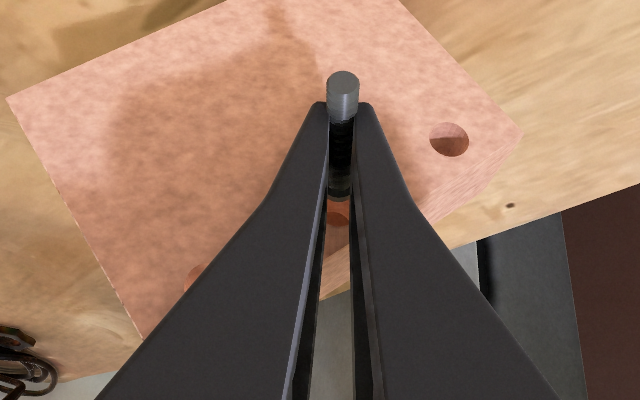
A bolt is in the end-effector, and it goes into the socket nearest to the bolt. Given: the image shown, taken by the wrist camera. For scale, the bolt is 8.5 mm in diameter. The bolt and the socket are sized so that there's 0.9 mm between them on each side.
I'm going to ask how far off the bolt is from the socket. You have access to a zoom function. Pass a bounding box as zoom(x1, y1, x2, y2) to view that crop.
zoom(270, 80, 430, 240)
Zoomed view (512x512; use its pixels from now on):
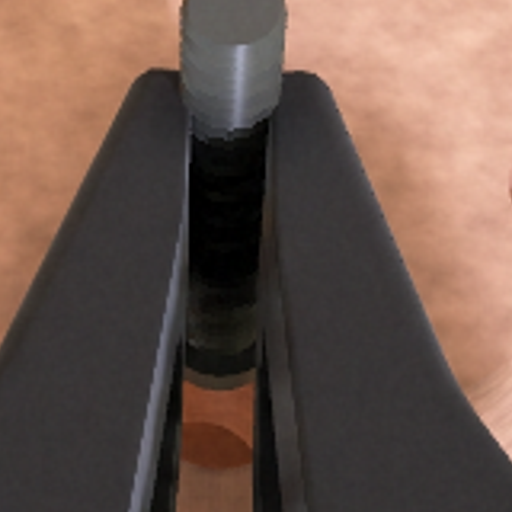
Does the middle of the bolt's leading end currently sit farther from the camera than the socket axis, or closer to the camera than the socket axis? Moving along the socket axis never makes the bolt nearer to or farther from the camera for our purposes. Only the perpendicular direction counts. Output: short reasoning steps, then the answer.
Leading end at x=219, y=348, socket at x=217, y=404
Gap along the axis ≈ 2.2 mm
Pushed straight in, it lands at x=216, y=361
Its miss has a component of 41.5 px farther from the camera
Scale that way ≈ 11.99 px/mm
Offset = 41.5 / 11.99 = 3.5 mm
Answer: Farther
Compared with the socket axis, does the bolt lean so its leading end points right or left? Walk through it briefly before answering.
Leading end at x=219, y=348
30 mm back along its center line: x=229, y=121
If it were straight, that would be at x=273, y=118
The difference has a component of 42.2 px left
At about 16.81 px/mm, that's 42.2 / 16.81 = 2.5 mm
Its rear end leans asin(2.5 / 30) = 5° that way, so its leading end points right
Answer: Right
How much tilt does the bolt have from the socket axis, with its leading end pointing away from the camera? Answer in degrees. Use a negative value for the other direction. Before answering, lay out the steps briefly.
If it were straight, the bolt would be seen about 28° from end-on
It's seen about 27° from end-on
Its rear end leans 28 - 27 = 1° closer to the camera, so its leading end points farther from the camera
Answer: +1
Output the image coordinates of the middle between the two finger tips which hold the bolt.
x=227, y=134
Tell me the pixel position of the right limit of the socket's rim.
x=286, y=421
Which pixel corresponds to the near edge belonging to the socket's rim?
x=202, y=467
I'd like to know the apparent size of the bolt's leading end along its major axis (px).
115
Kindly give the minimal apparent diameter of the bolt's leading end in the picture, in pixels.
102
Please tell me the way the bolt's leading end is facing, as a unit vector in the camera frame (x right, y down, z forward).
[0.01, 0.43, 0.90]
